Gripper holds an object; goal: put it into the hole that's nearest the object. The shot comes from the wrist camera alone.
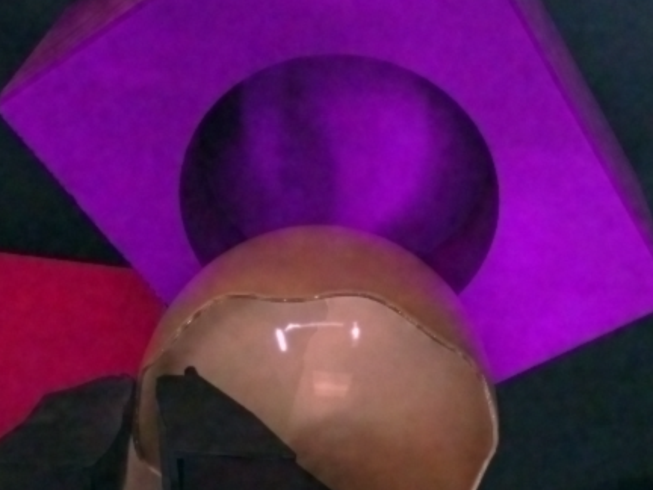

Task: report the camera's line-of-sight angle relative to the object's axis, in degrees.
38

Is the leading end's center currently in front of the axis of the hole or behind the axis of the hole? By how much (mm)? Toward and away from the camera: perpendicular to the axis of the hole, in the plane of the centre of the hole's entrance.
11.3 mm behind

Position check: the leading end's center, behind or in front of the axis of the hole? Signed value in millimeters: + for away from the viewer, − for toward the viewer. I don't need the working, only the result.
11.3

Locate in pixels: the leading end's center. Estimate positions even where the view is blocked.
(330, 292)

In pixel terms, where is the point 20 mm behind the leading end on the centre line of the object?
(318, 386)

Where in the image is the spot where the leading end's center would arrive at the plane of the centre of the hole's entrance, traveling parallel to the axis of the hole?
(332, 276)

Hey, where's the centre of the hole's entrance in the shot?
(338, 208)

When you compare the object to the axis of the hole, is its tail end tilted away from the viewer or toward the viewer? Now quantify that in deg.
5° away

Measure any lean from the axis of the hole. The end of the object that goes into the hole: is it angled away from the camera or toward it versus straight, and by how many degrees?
Toward the camera, 5°

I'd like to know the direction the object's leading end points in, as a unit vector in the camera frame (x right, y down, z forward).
[0.07, -0.64, 0.76]

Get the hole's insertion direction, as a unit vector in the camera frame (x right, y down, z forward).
[0.06, -0.58, 0.81]
